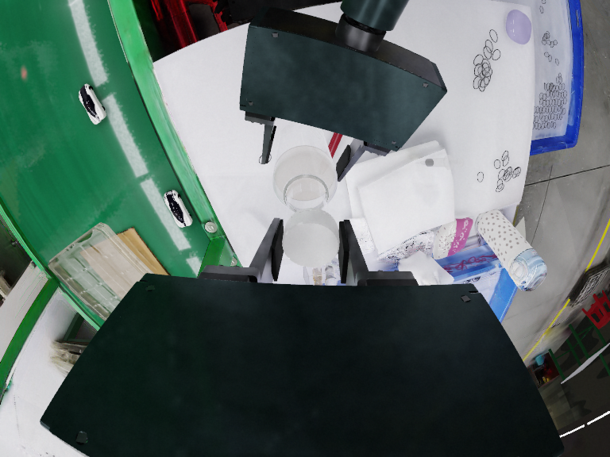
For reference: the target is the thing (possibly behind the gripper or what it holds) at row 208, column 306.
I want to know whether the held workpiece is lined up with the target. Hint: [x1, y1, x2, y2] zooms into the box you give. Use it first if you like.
[280, 160, 380, 260]
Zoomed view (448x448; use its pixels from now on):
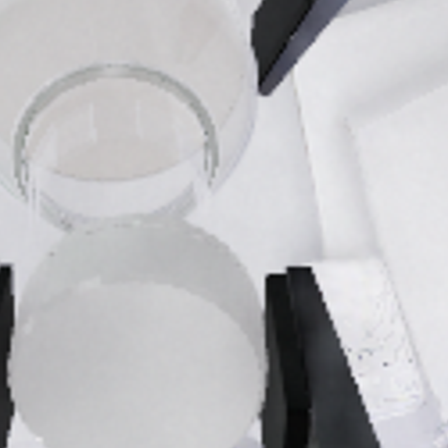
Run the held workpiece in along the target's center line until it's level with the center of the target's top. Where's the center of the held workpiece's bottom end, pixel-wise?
[131, 215]
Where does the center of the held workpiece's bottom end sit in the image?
[140, 318]
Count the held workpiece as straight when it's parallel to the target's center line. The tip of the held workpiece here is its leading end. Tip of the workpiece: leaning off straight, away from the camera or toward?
Away
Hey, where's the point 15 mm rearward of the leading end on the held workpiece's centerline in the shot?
[137, 372]
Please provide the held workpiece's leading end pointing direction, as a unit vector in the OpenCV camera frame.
[0.05, -0.54, 0.84]
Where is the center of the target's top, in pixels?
[119, 215]
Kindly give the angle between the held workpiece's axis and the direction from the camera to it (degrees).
33.1 deg
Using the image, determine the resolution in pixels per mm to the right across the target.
5.6
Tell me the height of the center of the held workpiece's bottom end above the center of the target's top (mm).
30.9 mm
